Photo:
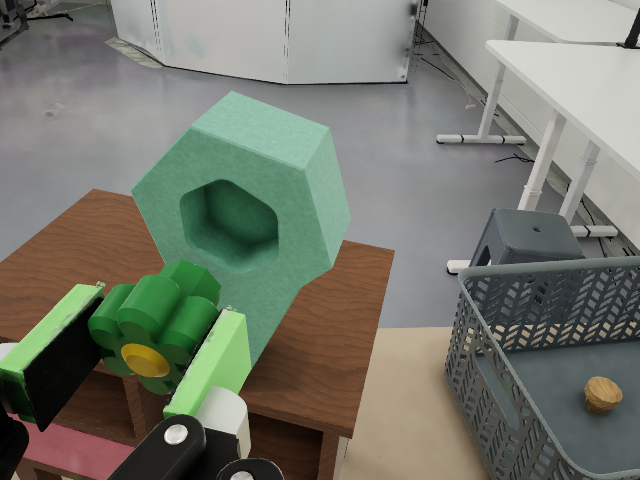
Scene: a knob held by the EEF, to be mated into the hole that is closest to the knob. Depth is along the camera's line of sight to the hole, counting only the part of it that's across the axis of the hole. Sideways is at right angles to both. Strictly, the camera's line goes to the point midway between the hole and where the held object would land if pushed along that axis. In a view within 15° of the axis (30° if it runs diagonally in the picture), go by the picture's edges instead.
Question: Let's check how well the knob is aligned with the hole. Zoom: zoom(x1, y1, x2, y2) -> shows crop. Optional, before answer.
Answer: zoom(10, 130, 340, 460)
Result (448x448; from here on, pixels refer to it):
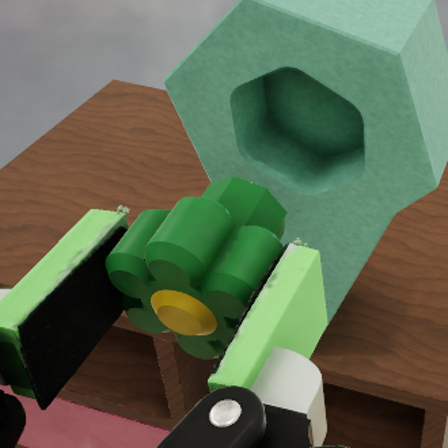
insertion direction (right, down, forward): [0.25, -0.55, 0.80]
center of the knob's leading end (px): [247, 208]
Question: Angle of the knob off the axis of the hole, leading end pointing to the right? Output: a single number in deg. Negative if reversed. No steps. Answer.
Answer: -3
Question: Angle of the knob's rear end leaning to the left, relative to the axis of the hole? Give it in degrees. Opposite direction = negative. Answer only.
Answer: -3
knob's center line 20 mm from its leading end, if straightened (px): [208, 263]
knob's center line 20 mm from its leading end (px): [210, 270]
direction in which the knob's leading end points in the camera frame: [0.24, -0.63, 0.74]
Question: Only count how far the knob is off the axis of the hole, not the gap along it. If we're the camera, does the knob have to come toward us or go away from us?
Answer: toward us
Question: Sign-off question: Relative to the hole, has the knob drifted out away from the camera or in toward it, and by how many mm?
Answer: Out away from the camera, 1.8 mm
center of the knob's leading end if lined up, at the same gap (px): [248, 202]
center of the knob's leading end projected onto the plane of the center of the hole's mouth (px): [296, 140]
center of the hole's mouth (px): [297, 135]
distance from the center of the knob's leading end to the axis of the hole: 1.9 mm
